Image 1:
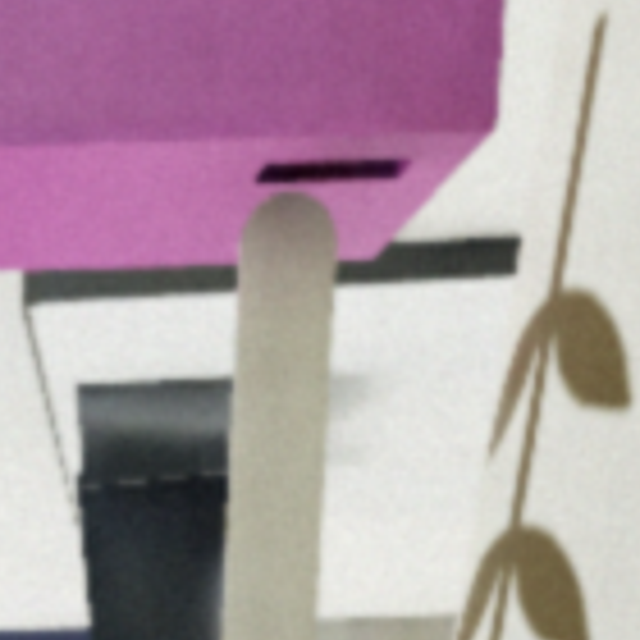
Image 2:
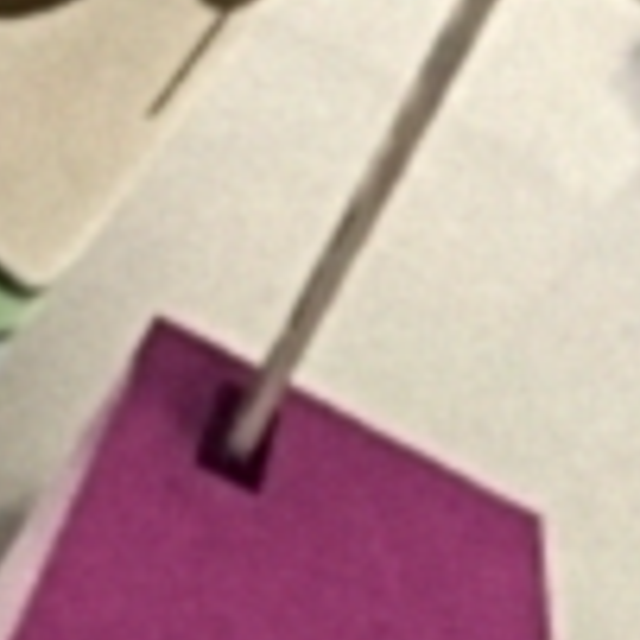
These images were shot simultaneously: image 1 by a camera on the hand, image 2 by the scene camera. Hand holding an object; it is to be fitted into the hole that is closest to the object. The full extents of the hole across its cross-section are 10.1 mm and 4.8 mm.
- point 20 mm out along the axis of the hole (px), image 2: [393, 213]
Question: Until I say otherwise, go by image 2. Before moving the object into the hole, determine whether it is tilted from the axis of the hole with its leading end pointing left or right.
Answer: right
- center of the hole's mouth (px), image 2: [239, 434]
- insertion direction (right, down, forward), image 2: [-0.55, 0.72, 0.42]
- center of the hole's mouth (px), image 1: [333, 171]
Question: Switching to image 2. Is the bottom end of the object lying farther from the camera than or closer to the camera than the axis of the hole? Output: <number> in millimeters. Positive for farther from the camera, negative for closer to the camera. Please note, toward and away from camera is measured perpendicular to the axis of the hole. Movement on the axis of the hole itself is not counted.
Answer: -3
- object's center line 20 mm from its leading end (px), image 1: [274, 512]
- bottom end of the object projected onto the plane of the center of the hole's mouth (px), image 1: [291, 171]
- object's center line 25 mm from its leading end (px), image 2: [404, 132]
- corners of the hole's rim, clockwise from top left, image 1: [265, 163], [415, 158], [398, 179], [252, 183]
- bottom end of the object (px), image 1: [290, 193]
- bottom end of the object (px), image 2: [236, 444]
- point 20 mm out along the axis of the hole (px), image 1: [319, 496]
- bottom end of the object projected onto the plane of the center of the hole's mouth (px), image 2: [226, 458]
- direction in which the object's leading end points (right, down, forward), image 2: [-0.47, 0.75, 0.47]
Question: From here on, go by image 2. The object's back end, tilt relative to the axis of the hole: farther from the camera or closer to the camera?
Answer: closer
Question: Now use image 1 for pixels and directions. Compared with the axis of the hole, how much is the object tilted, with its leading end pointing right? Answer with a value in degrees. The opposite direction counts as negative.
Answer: 1
